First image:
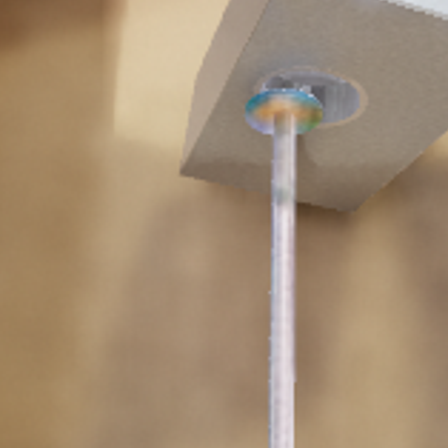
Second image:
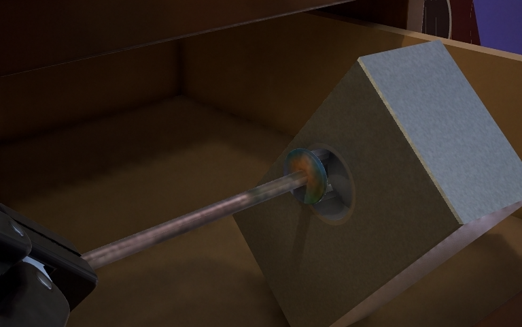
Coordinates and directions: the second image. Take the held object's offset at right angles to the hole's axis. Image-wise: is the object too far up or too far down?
Too far up

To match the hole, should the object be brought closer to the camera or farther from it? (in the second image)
Closer

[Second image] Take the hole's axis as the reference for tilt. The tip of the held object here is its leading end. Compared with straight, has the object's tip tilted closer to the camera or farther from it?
Farther from the camera.

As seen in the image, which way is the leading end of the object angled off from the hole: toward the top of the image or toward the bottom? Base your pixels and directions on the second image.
top

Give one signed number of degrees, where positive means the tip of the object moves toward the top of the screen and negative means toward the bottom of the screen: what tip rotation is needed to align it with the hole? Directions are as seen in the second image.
-3
